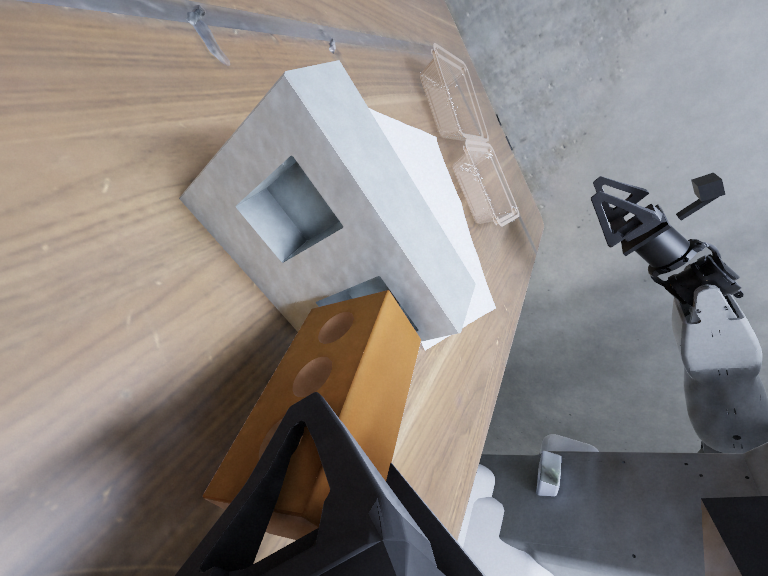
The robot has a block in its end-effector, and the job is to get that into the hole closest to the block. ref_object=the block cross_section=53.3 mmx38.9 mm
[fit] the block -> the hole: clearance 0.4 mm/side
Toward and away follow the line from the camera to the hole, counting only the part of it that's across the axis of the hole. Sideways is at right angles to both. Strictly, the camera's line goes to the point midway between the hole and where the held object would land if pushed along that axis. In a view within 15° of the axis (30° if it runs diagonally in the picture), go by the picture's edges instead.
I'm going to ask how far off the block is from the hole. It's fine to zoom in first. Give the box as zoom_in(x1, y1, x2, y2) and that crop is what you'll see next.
zoom_in(110, 156, 530, 576)
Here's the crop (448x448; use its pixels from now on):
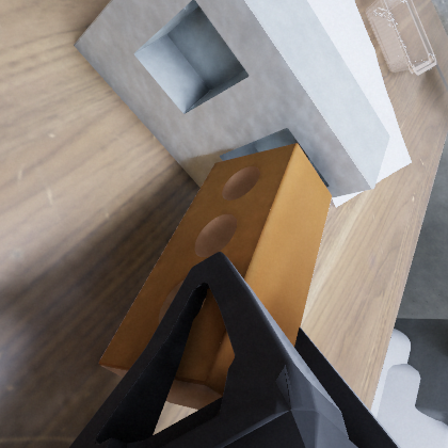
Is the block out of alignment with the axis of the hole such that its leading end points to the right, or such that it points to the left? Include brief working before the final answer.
Leading end at x=272, y=178
50 mm back along its center line: x=238, y=263
If it were straight, that would be at x=224, y=255
The difference has a component of 16.3 px to the right
At about 2.33 px/mm, that's 16.3 / 2.33 = 7.0 mm
Its back end leans asin(7.0 / 50) = 8° that way, so its leading end points to the left
=> left
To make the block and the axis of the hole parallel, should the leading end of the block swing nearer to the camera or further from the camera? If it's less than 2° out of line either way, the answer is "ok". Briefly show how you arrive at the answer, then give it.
Leading end at x=272, y=178
50 mm back along its center line: x=238, y=263
If it were straight, that would be at x=224, y=255
The difference has a component of 1.2 px further from the camera
At about 1.09 px/mm, that's 1.2 / 1.09 = 1.1 mm
Its back end leans asin(1.1 / 50) = 1° that way, so its leading end points nearer to the camera
=> ok
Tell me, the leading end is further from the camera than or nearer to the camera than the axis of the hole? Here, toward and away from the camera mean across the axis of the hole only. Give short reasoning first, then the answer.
Leading end at x=272, y=178, hole at x=271, y=170
Gap along the axis ≈ 6.8 mm
Pushed straight in, it lands at x=277, y=169
Its miss has a component of 3.8 px nearer to the camera
Scale that way ≈ 1.2 px/mm
Offset = 3.8 / 1.2 = 3.2 mm
=> nearer
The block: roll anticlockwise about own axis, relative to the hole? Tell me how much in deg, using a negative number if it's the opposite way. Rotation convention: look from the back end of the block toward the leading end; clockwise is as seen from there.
-8
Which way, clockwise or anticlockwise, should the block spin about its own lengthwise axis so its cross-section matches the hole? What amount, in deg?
anticlockwise, 8°
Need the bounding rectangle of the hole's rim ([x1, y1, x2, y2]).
[218, 127, 330, 204]
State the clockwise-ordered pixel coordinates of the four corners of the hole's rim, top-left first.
x=218, y=155, x=287, y=127, x=330, y=186, x=259, y=204
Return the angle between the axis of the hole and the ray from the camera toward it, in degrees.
50°
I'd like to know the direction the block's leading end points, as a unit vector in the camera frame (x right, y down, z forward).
[0.26, -0.67, 0.70]
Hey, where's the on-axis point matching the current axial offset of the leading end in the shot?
x=266, y=178
